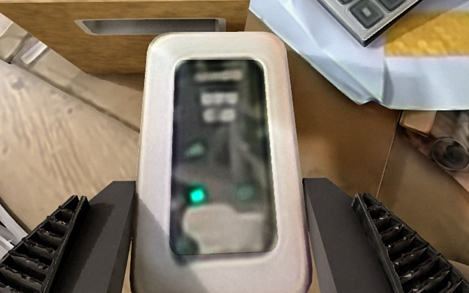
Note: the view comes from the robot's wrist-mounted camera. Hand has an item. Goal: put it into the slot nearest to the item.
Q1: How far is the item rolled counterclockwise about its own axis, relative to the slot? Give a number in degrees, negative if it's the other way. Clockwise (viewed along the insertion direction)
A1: -0.1
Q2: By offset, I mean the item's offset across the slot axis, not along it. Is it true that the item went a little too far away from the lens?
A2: No
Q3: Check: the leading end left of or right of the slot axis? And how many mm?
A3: 29.3 mm right
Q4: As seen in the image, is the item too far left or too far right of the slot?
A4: Too far right
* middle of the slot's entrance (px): [153, 26]
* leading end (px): [216, 35]
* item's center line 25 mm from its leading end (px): [217, 89]
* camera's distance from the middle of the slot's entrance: 15.2 cm
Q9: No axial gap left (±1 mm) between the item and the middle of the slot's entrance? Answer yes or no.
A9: no
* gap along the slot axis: 6.2 mm
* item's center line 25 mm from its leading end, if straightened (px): [217, 89]
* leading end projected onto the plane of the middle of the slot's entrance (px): [216, 23]
